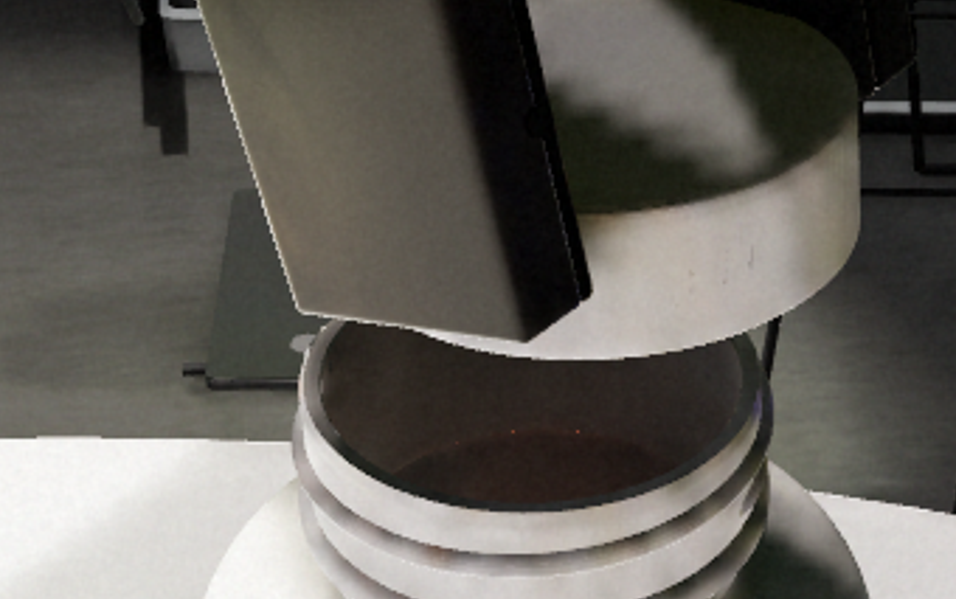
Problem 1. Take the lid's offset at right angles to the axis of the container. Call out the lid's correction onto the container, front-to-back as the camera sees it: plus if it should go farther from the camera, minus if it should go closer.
-7 mm
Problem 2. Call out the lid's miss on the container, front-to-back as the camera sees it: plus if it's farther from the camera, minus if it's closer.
+7 mm
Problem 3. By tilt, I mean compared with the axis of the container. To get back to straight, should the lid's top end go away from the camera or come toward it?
Toward
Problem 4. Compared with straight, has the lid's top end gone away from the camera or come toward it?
Away
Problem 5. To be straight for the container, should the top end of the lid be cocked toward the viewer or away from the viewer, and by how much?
Toward the viewer, 3°
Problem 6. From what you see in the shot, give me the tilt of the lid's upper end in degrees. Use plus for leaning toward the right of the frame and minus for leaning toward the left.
-3°
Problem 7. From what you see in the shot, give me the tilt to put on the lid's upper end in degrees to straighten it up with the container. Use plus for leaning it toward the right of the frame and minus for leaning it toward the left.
3°
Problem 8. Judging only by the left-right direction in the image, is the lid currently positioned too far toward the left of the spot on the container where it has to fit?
No
